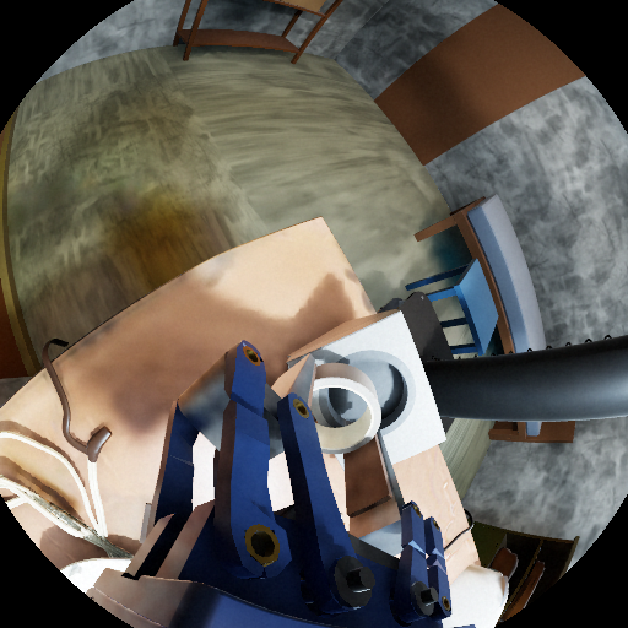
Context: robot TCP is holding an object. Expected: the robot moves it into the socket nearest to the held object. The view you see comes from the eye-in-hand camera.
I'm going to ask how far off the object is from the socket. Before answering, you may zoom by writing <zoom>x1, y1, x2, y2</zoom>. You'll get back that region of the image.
<zoom>200, 230, 470, 500</zoom>
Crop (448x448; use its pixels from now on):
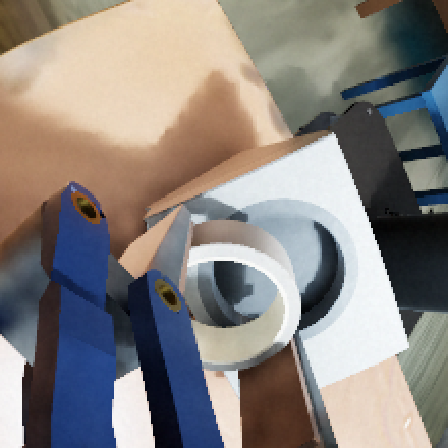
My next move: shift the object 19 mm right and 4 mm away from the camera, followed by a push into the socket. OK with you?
Not yet. Swing the object's tail end 6° toward the camera, pivoting on its leading end. Then make that move, and push it straight in.
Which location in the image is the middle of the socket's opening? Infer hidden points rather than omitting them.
[279, 278]
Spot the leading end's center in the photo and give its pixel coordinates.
[223, 283]
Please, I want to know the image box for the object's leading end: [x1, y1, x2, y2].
[153, 219, 292, 337]
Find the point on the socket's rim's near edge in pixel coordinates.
[273, 213]
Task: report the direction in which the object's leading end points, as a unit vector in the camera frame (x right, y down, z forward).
[0.10, -0.18, 0.98]
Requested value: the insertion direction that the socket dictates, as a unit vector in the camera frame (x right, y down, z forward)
[0.10, -0.07, 0.99]
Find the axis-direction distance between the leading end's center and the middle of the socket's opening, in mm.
7 mm
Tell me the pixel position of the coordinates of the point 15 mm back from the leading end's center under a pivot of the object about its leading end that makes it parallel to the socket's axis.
[221, 304]
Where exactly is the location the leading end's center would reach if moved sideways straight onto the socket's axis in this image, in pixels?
[281, 286]
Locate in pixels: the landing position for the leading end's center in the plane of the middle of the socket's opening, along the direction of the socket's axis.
[223, 275]
